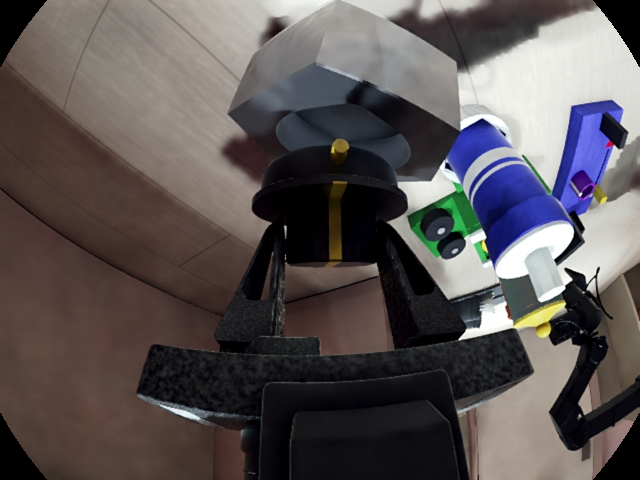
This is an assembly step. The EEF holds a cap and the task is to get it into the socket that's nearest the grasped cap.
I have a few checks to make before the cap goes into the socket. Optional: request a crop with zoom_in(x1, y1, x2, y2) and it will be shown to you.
zoom_in(190, 30, 520, 360)
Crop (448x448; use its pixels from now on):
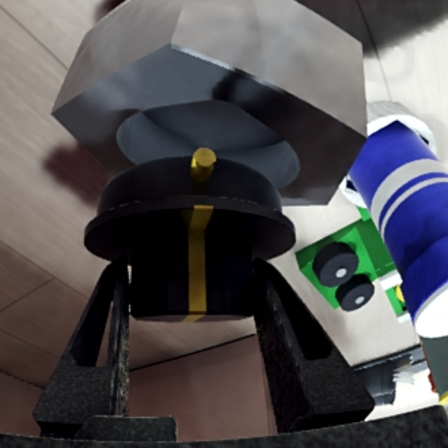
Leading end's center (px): (189, 199)
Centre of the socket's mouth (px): (206, 158)
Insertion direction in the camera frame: [0.20, -0.98, 0.07]
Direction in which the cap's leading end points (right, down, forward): [0.00, -0.99, 0.16]
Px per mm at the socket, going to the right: 2.3
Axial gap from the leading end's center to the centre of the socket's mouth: 23.1 mm
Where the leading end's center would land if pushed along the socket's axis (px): (200, 147)
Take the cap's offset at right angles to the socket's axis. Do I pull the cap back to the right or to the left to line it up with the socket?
right
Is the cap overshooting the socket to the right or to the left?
left
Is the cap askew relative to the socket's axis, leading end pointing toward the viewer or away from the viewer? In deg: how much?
Away, 6°
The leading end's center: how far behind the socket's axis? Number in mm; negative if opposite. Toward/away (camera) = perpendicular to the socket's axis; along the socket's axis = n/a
-8.9
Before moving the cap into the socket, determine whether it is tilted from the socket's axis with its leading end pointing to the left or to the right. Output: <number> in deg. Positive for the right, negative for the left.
-12
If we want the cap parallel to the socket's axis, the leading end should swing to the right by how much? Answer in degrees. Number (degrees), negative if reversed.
12
